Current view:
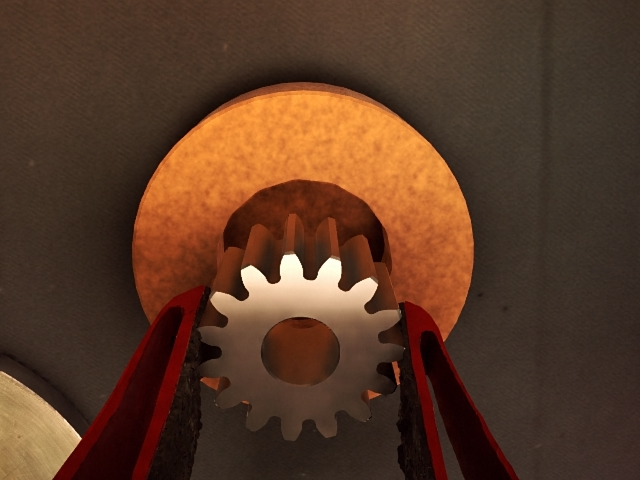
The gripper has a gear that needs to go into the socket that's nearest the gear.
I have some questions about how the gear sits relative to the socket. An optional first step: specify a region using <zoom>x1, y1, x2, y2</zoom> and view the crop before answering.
<zoom>170, 100, 500, 430</zoom>
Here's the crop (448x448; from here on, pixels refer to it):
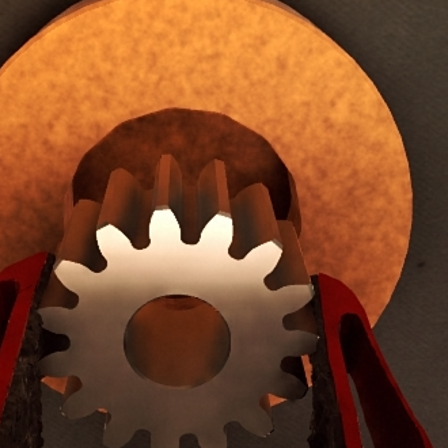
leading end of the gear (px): (178, 270)
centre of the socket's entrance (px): (182, 224)
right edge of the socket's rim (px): (301, 222)
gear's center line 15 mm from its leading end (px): (178, 310)
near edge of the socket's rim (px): (180, 107)
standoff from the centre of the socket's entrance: 13.7 mm
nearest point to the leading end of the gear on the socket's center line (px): (183, 252)
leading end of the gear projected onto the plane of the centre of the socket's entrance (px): (178, 241)
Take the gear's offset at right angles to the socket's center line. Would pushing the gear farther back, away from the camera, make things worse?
Yes
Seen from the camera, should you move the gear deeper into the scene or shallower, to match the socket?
Shallower
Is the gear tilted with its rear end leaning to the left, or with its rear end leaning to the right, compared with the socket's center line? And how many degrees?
0.8° left
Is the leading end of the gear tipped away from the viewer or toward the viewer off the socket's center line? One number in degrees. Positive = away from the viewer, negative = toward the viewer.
-1.2
